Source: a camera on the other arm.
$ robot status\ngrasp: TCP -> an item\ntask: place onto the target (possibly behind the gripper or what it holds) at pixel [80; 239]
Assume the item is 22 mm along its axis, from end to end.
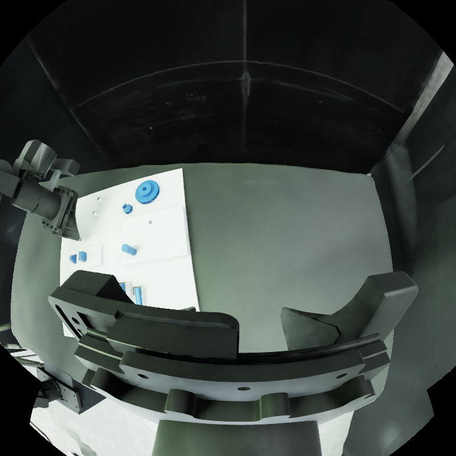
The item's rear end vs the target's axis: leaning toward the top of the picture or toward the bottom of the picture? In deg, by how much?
Can't tell exactly from this view: probably between 36.0° up and 20.0° down. I'd look again from closer, or from another side.

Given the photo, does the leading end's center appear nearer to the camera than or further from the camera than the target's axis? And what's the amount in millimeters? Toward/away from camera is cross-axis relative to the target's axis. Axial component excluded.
Can't tell exactly from this view: probably between 1.0 mm further and 18.0 mm further. A closer look or another angle would help.

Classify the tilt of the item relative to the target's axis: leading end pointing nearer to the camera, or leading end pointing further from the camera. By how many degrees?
Hard to tell from this view: probably between 31.0° nearer and 26.0° further. A closer look or another angle would help.
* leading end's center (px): (78, 238)
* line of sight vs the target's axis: 48.4°
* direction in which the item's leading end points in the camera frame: [-0.01, 0.50, 0.87]
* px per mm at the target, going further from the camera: 0.2
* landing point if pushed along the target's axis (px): (79, 239)
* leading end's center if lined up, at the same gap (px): (78, 238)
